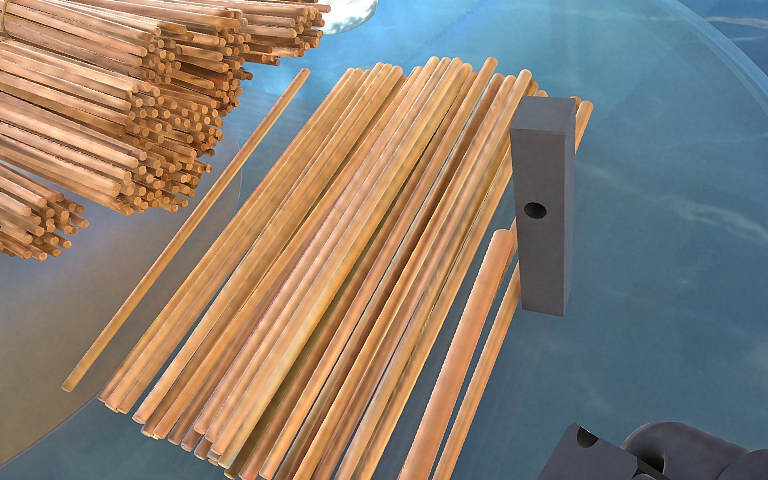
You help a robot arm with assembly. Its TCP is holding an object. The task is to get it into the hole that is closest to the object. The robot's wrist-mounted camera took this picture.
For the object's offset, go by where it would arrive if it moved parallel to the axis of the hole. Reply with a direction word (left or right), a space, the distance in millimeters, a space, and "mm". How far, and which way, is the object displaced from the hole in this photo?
left 7 mm
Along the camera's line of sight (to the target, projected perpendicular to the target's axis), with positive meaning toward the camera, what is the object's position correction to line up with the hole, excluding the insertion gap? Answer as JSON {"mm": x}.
{"mm": 2}
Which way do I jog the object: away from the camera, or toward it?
toward
